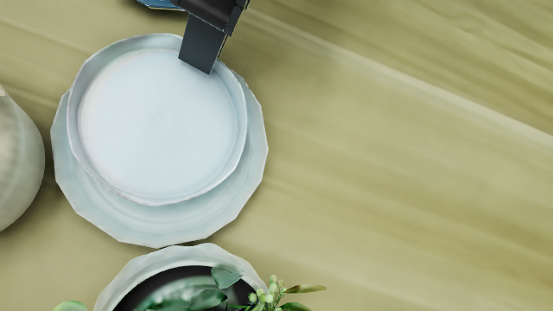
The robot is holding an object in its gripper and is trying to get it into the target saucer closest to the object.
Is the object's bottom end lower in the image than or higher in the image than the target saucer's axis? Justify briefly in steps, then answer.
Bottom at [161, 122], target saucer at [165, 140]
Gap along the axis ≈ 1.6 mm
Pushed straight in, it lands at [161, 123]
Its miss has a component of 17.1 px up in the image
Scale that way ≈ 1.49 px/mm
Offset = 17.1 / 1.49 = 11.5 mm
So: Higher
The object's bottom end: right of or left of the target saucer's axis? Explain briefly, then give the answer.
Bottom at [161, 122], target saucer at [165, 140]
Gap along the axis ≈ 1.6 mm
Pushed straight in, it lands at [161, 123]
Its miss has a component of 5.1 px left
Scale that way ≈ 1.57 px/mm
Offset = 5.1 / 1.57 = 3.2 mm
So: Left
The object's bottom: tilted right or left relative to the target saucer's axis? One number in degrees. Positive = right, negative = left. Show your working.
Bottom at [161, 122]
10 mm back along its center line: [161, 118]
If it were straight, that would be at [161, 118]
The difference has a component of 0.3 px right
At about 1.63 px/mm, that's 0.3 / 1.63 = 0.2 mm
Its upper end leans asin(0.2 / 10) = 1° that way, so its bottom points left
So: -1
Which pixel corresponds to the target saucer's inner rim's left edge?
[52, 135]
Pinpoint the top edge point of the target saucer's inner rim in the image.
[169, 42]
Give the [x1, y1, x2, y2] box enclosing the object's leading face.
[77, 49, 236, 198]
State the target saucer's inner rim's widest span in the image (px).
213 px
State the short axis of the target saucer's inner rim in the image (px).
199 px
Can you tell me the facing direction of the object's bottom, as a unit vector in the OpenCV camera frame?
[-0.26, 0.15, 0.95]
